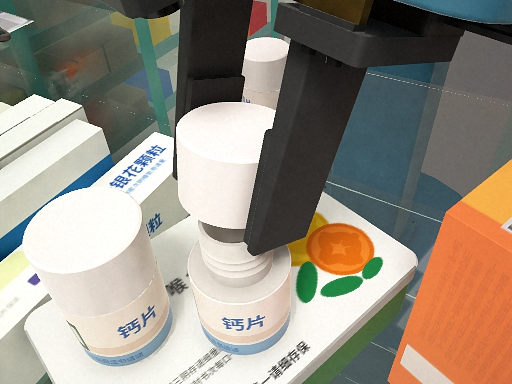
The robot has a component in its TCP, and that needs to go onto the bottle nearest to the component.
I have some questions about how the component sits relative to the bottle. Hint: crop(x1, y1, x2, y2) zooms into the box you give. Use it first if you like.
crop(110, 110, 320, 320)
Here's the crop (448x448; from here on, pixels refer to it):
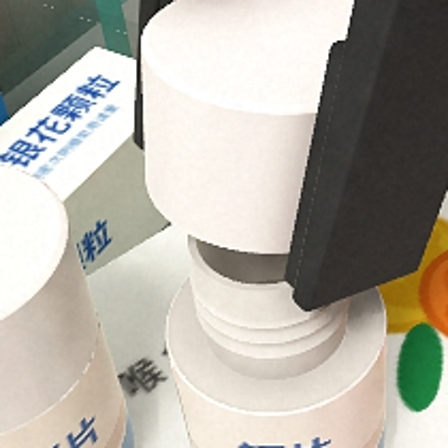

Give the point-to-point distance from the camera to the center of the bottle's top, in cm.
16.0 cm

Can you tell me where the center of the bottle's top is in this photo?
[266, 230]

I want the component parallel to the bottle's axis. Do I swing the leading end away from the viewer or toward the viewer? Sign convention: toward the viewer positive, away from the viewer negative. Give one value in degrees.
-6

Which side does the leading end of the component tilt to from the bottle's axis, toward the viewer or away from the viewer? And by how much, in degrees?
Toward, 6°

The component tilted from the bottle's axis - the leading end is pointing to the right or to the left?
Left

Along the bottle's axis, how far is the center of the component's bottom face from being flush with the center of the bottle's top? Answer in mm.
4 mm

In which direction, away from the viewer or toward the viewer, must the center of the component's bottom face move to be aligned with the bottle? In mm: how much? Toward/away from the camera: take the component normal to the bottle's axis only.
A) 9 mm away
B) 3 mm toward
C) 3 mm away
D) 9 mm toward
D

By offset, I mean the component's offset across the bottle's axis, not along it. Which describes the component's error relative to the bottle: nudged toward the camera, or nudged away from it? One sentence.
It's nudged away from the camera.

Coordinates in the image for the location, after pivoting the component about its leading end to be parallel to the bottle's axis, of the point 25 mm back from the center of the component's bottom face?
[253, 56]

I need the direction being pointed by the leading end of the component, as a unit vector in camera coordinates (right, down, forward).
[-0.07, 0.80, 0.59]

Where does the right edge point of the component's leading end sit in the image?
[382, 176]

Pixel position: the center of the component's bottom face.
[266, 176]

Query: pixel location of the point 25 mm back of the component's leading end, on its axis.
[273, 46]

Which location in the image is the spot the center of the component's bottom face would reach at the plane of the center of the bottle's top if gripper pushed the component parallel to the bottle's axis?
[267, 192]
